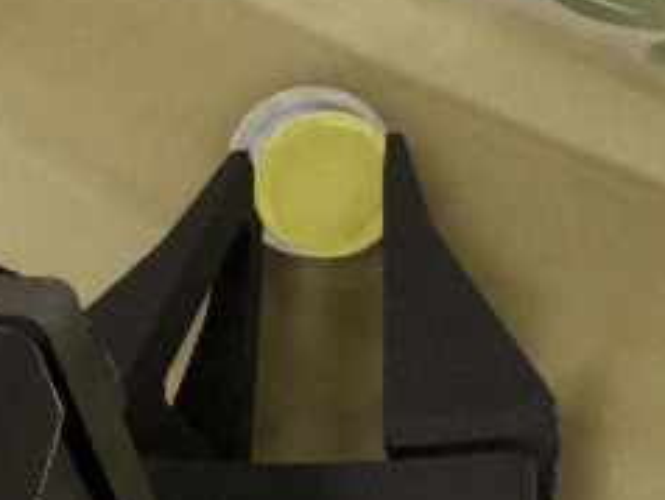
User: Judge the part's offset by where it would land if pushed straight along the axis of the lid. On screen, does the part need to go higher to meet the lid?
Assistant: Yes
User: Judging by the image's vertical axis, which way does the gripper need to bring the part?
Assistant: Up
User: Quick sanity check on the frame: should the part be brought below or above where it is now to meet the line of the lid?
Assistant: Above
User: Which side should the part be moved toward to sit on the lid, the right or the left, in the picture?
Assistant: left
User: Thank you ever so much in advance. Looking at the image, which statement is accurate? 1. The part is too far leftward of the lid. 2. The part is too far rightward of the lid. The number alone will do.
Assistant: 2
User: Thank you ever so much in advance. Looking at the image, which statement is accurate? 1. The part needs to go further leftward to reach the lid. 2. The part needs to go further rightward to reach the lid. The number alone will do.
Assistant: 1
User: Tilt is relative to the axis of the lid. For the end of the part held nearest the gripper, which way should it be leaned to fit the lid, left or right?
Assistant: right
